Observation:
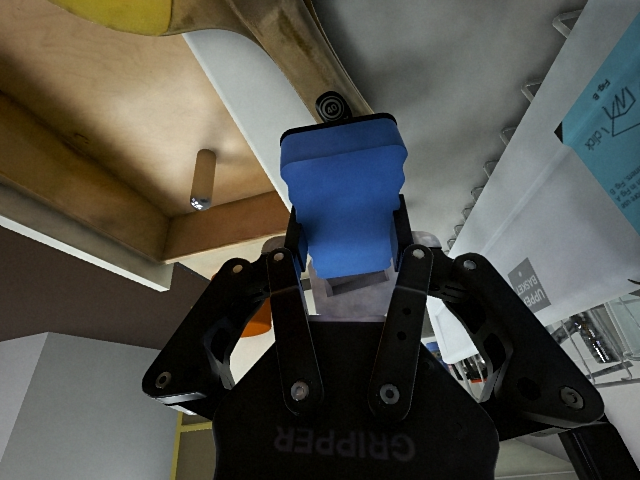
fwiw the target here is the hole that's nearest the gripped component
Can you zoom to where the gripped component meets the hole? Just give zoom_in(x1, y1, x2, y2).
zoom_in(210, 100, 440, 330)
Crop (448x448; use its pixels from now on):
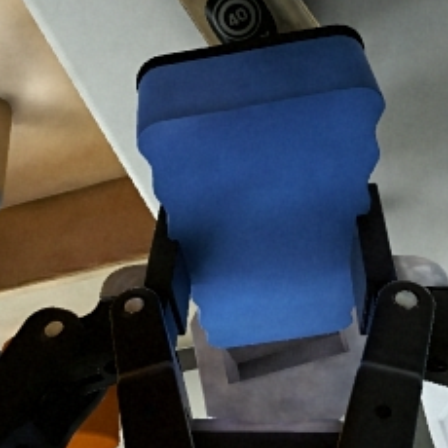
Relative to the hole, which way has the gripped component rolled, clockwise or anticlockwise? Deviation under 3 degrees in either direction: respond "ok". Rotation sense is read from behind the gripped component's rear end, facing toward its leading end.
Clockwise
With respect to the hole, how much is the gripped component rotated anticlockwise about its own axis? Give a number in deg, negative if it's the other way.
-5
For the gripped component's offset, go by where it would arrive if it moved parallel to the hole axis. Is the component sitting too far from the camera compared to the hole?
No
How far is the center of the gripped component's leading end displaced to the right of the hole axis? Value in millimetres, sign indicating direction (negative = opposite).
+2.6
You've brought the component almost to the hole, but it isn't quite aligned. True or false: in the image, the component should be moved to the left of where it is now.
True
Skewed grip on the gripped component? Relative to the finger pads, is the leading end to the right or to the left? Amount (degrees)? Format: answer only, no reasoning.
0 degrees
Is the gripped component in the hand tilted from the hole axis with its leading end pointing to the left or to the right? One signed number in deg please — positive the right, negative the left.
-8
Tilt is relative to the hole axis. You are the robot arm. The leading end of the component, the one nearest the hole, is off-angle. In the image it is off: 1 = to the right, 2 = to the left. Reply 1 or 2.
2
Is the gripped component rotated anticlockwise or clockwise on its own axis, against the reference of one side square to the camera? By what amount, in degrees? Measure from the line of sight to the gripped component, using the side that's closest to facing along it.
Anticlockwise, 4 degrees
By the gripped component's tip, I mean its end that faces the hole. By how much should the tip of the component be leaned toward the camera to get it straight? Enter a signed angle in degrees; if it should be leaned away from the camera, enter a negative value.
-3°
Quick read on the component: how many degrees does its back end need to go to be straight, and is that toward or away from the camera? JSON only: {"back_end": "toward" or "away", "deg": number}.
{"back_end": "toward", "deg": 3}
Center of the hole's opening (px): [282, 344]
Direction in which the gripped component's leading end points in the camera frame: [0.15, 0.55, 0.82]
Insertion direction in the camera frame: [0.26, 0.46, 0.85]
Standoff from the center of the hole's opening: 34.8 mm
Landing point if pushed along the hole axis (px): [289, 347]
